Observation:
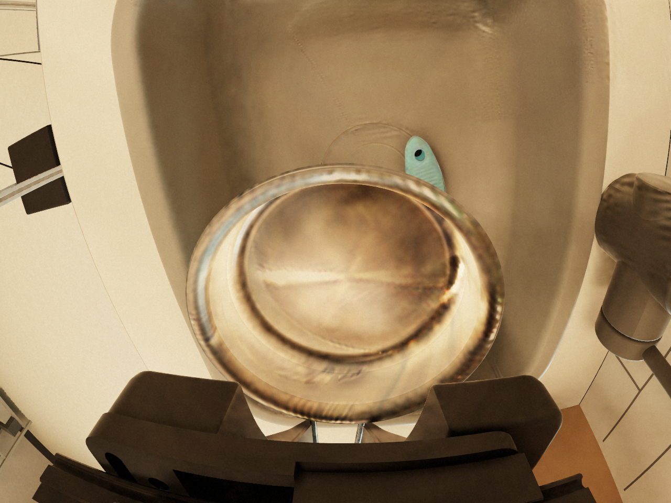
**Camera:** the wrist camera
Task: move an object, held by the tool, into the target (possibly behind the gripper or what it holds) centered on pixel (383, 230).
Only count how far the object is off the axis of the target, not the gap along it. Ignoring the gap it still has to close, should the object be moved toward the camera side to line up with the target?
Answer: Yes
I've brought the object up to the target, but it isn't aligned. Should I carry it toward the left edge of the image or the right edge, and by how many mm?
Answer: The right edge, 14.1 mm
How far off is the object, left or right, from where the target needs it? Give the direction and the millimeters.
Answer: 14.1 mm left
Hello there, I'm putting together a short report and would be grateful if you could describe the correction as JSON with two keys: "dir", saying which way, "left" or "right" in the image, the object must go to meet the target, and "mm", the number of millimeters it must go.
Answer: {"dir": "right", "mm": 14.1}
